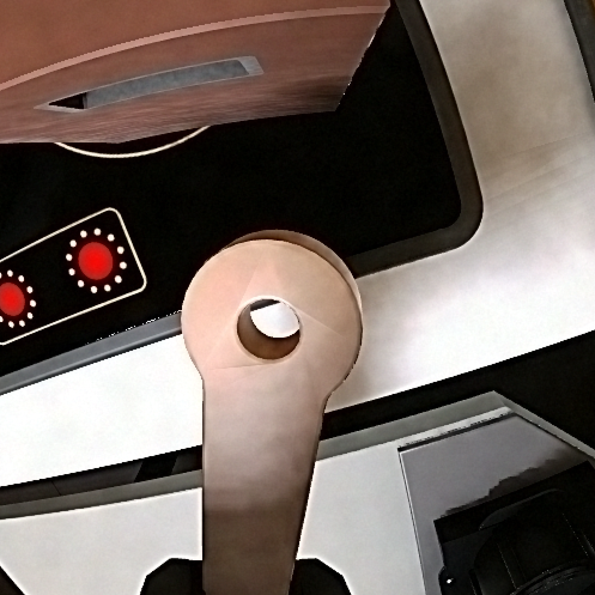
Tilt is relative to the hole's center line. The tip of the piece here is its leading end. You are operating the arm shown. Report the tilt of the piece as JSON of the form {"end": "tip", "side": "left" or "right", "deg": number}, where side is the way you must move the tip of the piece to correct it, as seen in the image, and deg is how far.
{"end": "tip", "side": "left", "deg": 11}
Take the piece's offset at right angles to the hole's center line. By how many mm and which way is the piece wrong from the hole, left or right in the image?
14.1 mm right
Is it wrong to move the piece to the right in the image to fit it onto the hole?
Yes
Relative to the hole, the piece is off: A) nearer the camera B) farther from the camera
A
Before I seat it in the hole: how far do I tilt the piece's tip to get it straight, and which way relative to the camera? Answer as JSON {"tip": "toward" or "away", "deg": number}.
{"tip": "away", "deg": 2}
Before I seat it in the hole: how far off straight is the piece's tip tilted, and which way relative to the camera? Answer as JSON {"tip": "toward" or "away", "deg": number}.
{"tip": "toward", "deg": 2}
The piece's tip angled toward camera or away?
toward
